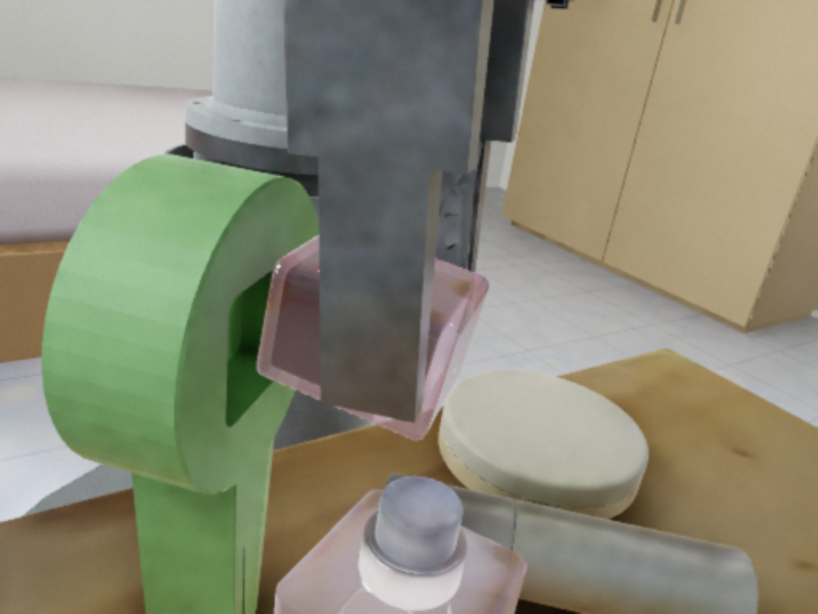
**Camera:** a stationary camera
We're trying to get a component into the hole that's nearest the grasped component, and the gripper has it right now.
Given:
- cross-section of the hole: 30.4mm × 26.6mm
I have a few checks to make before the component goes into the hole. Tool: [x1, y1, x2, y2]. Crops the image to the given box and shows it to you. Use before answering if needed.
[140, 50, 600, 510]
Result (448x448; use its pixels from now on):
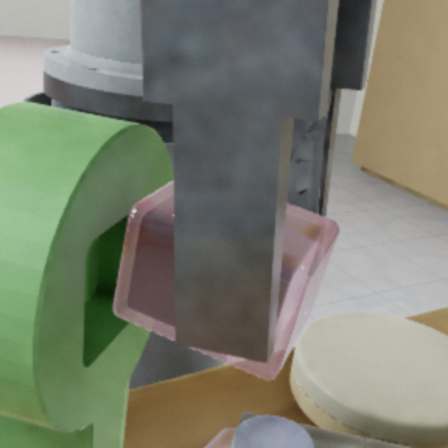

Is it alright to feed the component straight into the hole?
No. Swing the component's back end 8° up in the image, pivoting on its leading end. Shift the component 9.5 mm down in the image and 1.6 mm away from the camera. Then guide it straight in.

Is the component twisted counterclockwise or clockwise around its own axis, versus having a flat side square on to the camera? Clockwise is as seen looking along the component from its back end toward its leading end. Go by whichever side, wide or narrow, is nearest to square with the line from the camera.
Counterclockwise

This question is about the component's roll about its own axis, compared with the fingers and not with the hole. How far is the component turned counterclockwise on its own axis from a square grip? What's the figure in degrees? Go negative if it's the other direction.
3

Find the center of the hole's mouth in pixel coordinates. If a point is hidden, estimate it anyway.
(120, 278)

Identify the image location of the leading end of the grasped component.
(153, 237)

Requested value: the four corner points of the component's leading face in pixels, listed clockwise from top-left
(127, 204), (194, 163), (173, 262), (107, 319)

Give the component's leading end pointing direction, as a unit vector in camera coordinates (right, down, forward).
[-0.92, -0.36, 0.18]

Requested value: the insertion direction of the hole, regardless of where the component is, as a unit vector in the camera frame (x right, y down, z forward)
[-0.96, -0.22, 0.16]

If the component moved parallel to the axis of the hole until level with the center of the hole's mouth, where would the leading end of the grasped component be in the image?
(129, 232)

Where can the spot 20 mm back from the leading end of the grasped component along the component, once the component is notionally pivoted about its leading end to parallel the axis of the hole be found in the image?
(250, 259)
